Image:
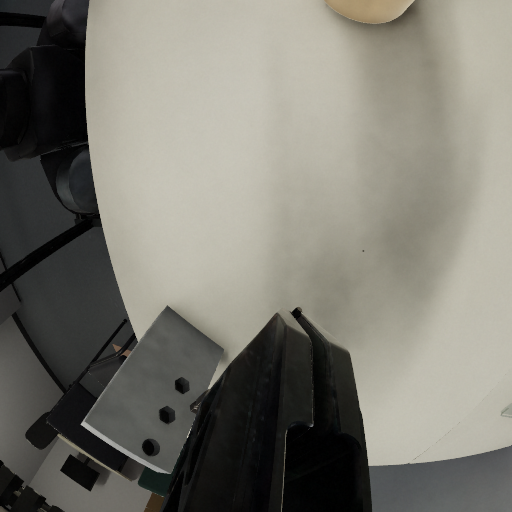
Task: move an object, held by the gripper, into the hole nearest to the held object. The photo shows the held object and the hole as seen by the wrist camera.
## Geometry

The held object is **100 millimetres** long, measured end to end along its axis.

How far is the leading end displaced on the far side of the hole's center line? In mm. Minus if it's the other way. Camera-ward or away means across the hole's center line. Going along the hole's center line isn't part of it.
+4
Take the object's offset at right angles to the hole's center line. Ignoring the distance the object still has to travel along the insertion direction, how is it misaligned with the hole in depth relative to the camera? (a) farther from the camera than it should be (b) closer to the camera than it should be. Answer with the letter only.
a
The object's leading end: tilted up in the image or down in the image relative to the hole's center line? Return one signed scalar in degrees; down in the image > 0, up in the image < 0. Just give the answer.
+9.2
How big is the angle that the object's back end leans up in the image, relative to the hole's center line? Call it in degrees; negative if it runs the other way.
+9.2
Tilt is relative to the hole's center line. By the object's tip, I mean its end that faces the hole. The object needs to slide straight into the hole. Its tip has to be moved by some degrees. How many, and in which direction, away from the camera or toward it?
4.1 degrees, toward the camera.
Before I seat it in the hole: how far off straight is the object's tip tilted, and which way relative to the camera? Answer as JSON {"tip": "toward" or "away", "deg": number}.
{"tip": "away", "deg": 4.1}
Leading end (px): (194, 408)
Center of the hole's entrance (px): (167, 415)
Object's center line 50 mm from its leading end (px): (232, 375)
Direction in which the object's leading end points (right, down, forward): [-0.51, 0.72, 0.47]
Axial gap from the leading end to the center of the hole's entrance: 30 mm
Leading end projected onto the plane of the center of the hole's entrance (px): (174, 416)
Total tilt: 10.1°
